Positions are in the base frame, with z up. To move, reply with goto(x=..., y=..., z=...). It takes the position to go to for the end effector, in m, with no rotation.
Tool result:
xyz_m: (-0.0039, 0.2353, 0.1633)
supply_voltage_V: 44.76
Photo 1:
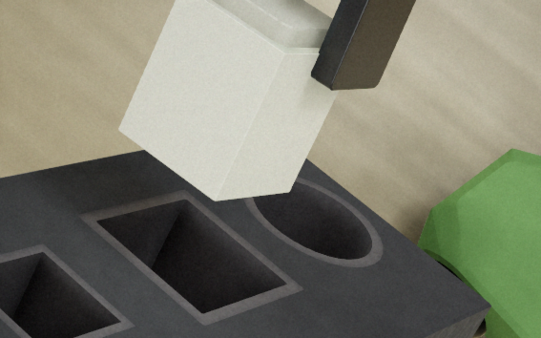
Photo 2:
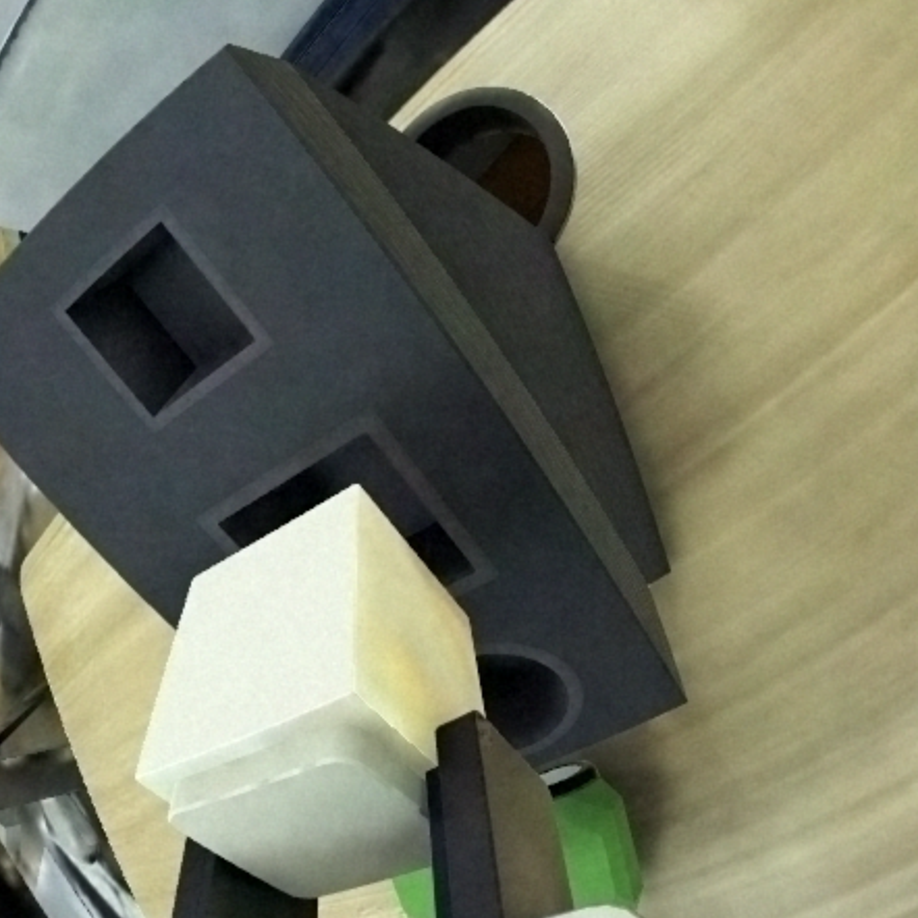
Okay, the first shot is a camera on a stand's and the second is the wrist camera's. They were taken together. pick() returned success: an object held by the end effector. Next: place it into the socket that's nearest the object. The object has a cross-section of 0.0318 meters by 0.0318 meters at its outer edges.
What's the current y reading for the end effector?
0.2353 m

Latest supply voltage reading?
44.76 V

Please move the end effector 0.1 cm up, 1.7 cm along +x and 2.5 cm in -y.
goto(x=0.0131, y=0.2103, z=0.1643)
